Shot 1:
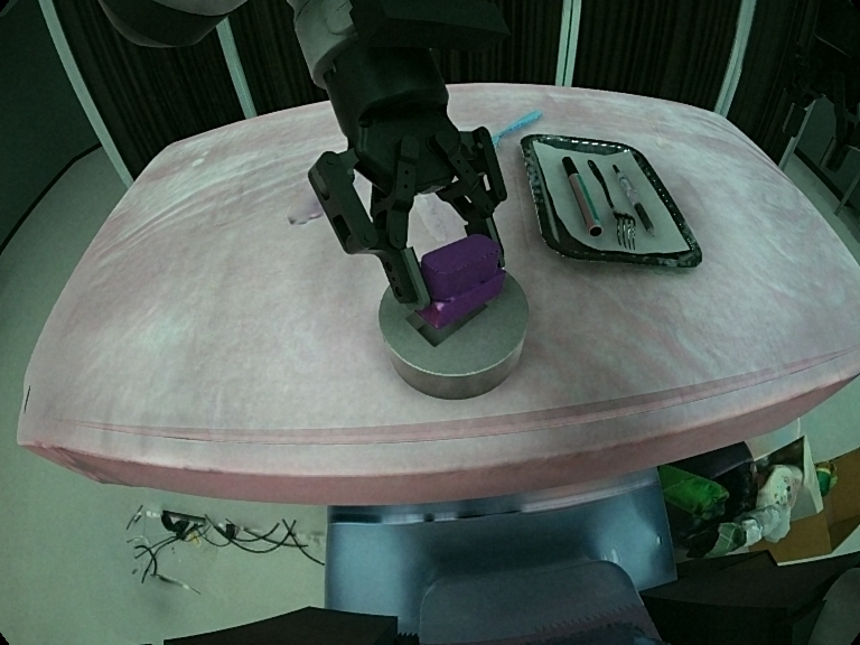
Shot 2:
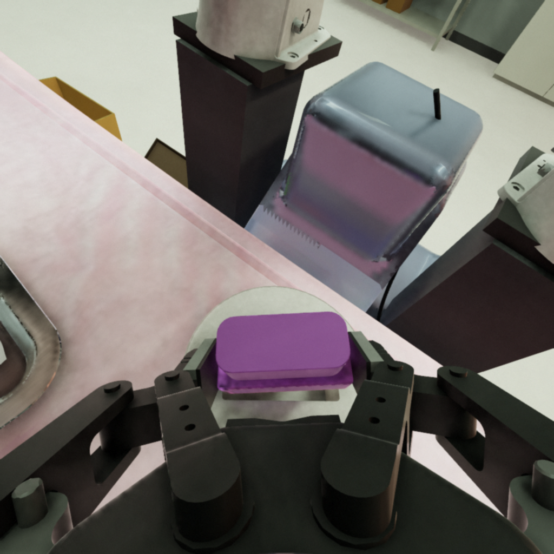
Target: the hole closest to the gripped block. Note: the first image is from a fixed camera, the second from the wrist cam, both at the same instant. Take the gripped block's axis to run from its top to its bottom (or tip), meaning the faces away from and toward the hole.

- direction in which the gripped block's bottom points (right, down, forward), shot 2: [0.05, 0.46, 0.89]
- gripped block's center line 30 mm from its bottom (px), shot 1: [461, 262]
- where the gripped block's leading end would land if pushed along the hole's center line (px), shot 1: [456, 308]
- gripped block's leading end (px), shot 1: [456, 298]
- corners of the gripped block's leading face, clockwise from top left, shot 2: [226, 334], [339, 328], [348, 388], [224, 394]
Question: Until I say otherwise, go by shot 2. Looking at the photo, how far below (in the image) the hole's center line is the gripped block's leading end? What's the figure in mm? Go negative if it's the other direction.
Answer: -1.9
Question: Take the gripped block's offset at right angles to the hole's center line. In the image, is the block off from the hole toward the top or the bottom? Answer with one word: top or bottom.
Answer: top
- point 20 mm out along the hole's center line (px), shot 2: [289, 359]
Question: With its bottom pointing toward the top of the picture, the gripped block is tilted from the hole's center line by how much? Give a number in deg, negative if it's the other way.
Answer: 4.3
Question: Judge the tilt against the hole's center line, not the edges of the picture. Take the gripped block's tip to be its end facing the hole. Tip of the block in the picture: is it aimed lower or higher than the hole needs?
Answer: higher
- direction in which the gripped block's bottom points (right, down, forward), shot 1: [-0.07, 0.72, 0.69]
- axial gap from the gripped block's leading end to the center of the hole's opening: 11.6 mm
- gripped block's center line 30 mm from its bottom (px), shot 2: [282, 345]
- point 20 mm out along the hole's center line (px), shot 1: [453, 289]
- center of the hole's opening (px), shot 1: [453, 307]
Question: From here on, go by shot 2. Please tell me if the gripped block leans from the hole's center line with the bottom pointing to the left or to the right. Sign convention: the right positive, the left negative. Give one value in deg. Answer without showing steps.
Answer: 13.3
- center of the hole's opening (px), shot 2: [282, 369]
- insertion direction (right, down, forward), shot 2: [-0.18, 0.52, 0.84]
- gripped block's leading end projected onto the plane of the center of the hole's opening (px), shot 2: [280, 366]
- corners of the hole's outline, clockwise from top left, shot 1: [404, 318], [470, 272], [500, 296], [434, 348]
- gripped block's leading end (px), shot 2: [284, 360]
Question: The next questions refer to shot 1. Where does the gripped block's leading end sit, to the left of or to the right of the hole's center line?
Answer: right
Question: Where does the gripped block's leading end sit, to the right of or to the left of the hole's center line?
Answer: right
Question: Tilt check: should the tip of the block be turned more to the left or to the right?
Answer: right
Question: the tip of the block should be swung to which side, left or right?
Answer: right
